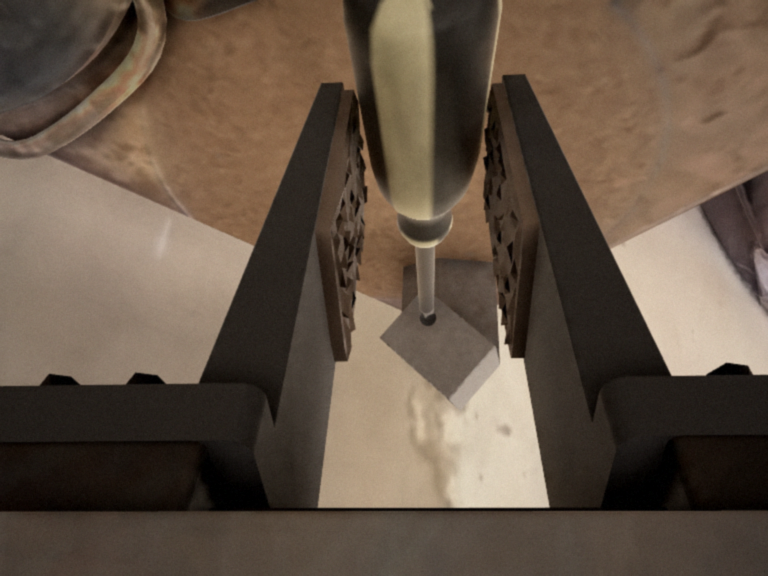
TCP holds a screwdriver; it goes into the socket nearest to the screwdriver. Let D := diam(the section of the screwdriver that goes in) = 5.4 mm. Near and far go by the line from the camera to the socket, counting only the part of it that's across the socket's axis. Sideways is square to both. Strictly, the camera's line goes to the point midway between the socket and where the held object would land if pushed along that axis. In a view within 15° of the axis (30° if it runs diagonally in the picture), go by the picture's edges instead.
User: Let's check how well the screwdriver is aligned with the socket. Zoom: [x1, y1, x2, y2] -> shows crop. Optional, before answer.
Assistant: [380, 260, 480, 360]
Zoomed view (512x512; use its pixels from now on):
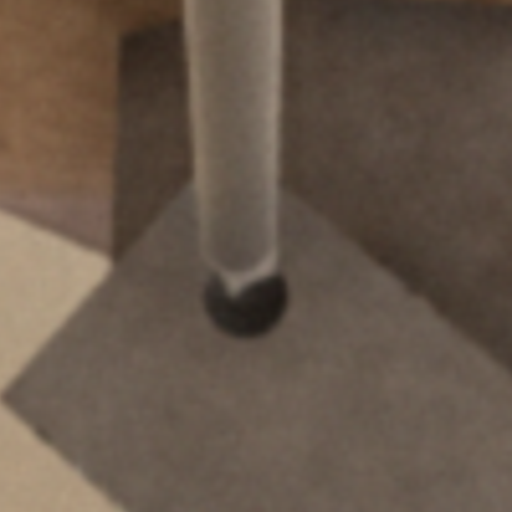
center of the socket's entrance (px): (245, 296)
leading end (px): (239, 281)
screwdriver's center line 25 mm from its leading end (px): (237, 194)
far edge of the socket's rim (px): (224, 261)
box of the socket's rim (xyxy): [203, 255, 288, 338]
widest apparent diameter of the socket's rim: 85 px
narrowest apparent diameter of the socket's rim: 81 px
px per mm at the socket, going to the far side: 12.6
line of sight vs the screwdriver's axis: 14°
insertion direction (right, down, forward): [0.20, 0.26, 0.94]
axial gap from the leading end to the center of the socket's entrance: 7 mm
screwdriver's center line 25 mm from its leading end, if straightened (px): (187, 197)
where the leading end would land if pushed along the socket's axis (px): (251, 301)
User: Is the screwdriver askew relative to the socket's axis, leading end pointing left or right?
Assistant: left
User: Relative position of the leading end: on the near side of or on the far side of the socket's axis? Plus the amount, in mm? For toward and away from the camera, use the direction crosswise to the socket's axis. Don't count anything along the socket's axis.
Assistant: 1 mm to the near side
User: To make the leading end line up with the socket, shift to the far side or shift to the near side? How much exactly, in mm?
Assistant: 1 mm to the far side
